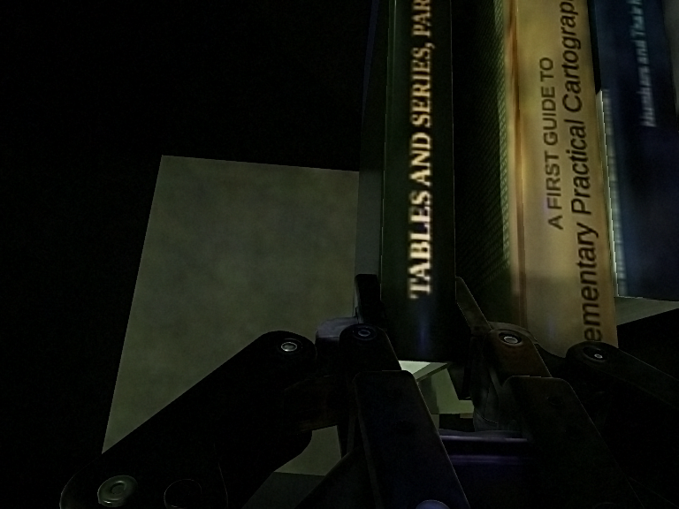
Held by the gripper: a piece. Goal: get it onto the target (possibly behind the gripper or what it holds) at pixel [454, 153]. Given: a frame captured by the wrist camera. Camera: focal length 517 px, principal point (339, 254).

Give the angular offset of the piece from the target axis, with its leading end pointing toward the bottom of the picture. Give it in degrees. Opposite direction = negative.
-1
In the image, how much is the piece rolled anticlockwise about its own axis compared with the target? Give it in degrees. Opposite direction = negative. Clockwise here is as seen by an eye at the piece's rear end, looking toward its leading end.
1
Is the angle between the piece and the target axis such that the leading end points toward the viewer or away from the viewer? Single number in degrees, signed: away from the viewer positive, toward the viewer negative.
0
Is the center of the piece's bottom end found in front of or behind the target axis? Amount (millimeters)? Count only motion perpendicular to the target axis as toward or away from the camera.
Unclear from this view: probably between 1 mm in front and 10 mm behind. I'd look again from closer, or from another side.
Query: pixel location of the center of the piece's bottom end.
(411, 149)
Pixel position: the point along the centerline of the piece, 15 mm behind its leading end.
(381, 147)
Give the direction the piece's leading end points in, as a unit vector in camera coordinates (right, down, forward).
[1.00, 0.06, 0.01]
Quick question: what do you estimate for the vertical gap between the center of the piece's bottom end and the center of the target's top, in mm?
21
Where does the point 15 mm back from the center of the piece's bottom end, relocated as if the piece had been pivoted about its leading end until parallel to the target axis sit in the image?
(381, 146)
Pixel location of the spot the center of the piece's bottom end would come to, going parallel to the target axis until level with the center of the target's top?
(451, 152)
